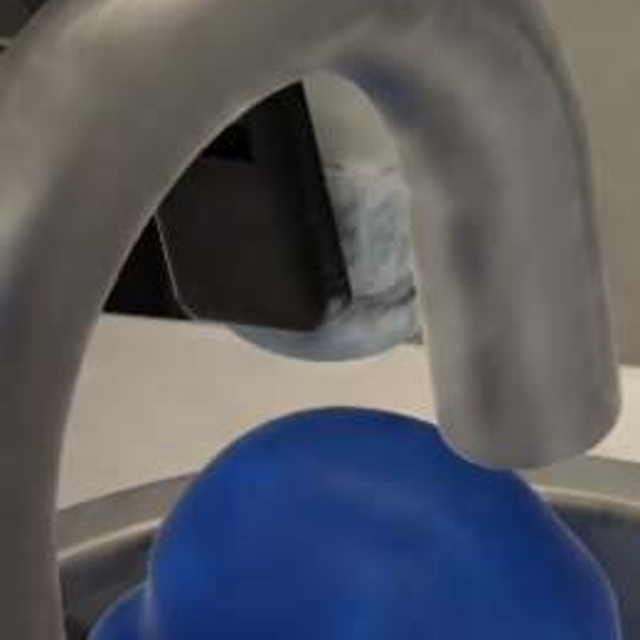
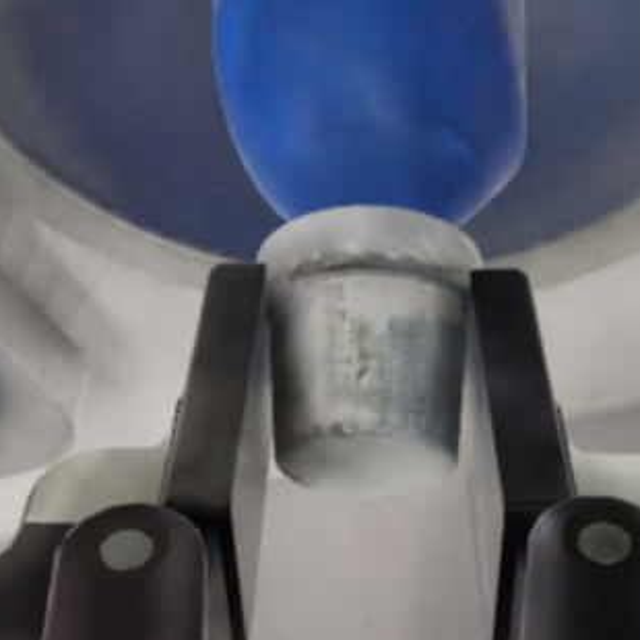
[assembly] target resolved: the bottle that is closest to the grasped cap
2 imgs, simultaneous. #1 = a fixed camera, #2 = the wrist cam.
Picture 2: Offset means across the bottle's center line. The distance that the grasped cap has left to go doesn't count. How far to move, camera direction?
2.8 mm away from the camera.
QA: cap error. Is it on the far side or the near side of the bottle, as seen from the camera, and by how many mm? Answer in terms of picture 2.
Near side, 2.8 mm
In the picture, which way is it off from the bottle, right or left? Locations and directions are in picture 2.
right
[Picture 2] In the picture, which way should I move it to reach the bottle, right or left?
left
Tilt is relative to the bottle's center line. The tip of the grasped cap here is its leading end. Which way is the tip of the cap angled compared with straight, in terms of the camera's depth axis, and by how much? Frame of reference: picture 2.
Toward the camera, 12.3°
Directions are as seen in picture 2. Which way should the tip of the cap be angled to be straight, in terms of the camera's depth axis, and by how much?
Away from the camera, 12.3°
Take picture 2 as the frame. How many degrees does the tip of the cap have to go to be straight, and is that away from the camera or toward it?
12.3°, away from the camera
